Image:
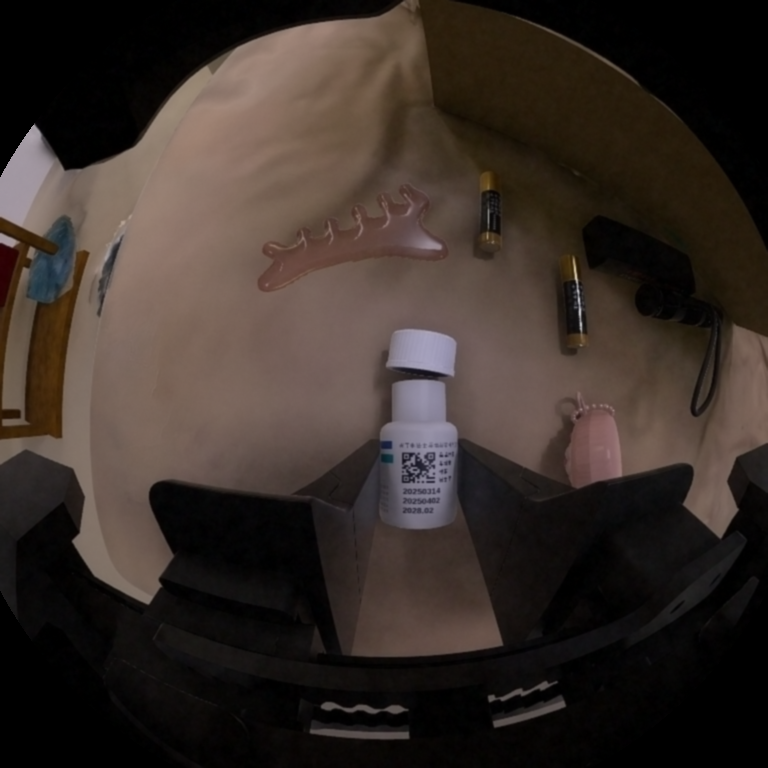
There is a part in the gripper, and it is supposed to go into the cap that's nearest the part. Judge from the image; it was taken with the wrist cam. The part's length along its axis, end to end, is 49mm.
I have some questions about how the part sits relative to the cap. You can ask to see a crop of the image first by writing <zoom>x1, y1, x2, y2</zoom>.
<zoom>260, 290, 530, 560</zoom>
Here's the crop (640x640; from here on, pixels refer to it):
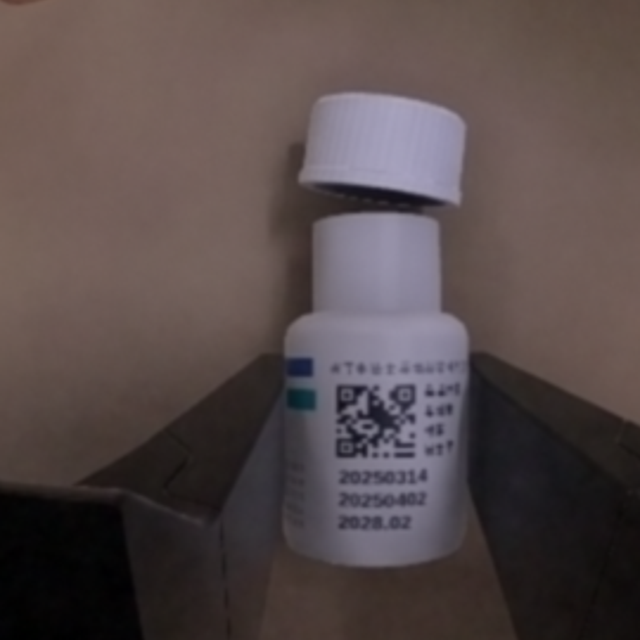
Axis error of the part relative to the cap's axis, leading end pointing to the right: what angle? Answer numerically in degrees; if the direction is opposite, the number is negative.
-9
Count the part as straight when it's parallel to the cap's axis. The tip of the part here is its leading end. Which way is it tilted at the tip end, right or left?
left
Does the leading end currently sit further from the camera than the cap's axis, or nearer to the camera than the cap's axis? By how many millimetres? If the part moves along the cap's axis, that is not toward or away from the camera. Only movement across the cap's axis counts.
Hard to tell from this view: probably between 7.0 mm nearer and 10.0 mm further. I'd look again from closer, or from another side.
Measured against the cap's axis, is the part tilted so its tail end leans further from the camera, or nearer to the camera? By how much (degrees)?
8 degrees nearer
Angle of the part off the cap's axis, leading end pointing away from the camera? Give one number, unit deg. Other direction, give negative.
8
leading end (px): [376, 225]
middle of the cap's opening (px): [378, 195]
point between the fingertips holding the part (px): [359, 386]
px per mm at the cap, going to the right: 6.6
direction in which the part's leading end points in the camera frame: [0.01, -0.98, 0.19]
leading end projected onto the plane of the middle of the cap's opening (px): [380, 195]
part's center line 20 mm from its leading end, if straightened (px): [356, 355]
